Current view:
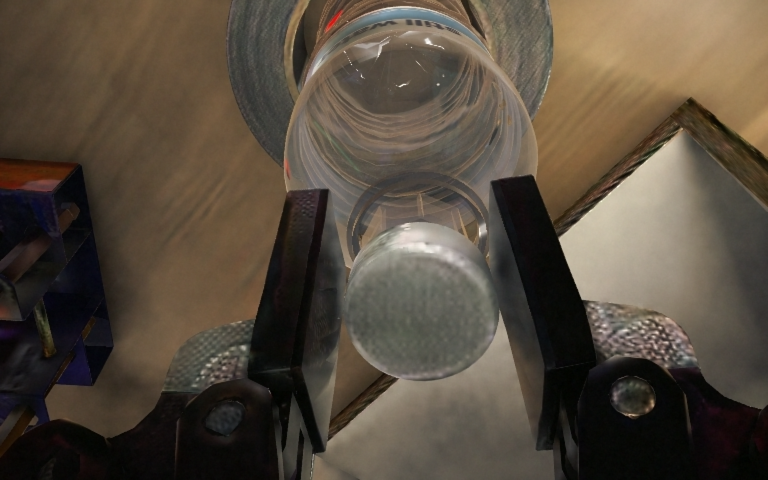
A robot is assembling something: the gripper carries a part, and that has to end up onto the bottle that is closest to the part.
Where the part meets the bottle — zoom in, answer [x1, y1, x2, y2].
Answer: [370, 170, 570, 370]
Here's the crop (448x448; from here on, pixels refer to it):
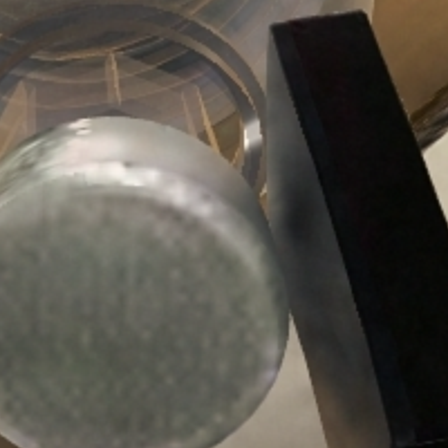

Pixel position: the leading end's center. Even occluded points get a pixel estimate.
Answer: [112, 267]

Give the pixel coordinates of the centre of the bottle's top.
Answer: [105, 204]

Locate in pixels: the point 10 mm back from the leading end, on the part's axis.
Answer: [117, 334]

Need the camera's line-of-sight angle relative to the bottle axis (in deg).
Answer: 32.7

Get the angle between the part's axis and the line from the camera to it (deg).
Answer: 29.0

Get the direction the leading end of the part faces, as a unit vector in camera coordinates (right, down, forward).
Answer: [0.01, -0.42, 0.91]

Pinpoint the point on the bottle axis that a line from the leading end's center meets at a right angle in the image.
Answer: [110, 265]

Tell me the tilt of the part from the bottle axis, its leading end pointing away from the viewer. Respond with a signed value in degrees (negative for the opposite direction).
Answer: 6.2

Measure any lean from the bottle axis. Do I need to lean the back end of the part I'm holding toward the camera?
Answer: No.

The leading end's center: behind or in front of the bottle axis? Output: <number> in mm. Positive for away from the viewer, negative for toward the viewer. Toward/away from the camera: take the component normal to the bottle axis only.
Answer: 0.2
